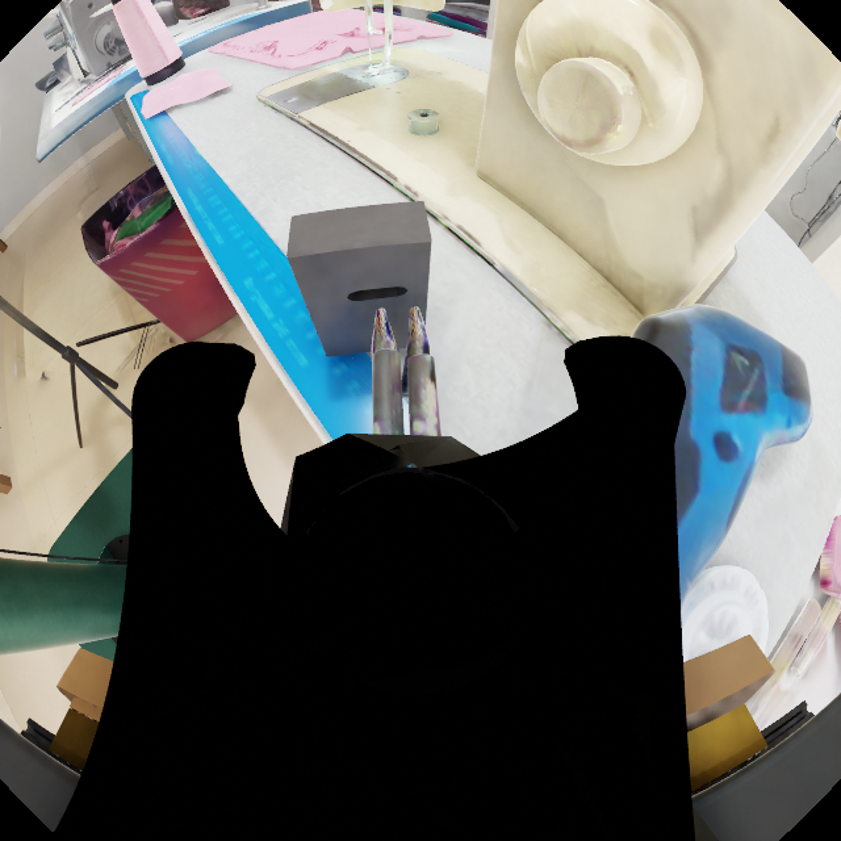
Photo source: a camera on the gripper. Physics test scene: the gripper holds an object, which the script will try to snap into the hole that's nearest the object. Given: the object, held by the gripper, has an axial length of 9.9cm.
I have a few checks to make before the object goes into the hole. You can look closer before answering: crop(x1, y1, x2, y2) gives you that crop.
crop(300, 230, 500, 430)
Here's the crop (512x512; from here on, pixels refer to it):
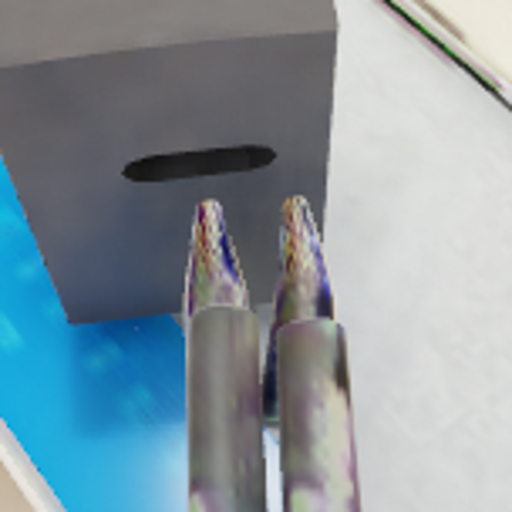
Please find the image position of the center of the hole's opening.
(199, 164)
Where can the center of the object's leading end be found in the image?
(251, 199)
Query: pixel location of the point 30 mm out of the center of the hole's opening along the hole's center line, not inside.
(220, 392)
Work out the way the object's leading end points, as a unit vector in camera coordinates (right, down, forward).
[-0.06, -0.94, 0.33]
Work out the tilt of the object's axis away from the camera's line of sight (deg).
53°
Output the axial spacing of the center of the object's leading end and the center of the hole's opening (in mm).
6.0 mm
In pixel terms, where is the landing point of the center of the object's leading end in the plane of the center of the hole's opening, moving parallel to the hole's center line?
(247, 158)
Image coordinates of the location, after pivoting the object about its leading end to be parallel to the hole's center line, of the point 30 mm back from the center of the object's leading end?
(281, 440)
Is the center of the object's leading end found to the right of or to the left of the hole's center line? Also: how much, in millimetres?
right, 5.6 mm
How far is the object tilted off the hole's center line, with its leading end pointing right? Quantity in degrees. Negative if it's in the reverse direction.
4
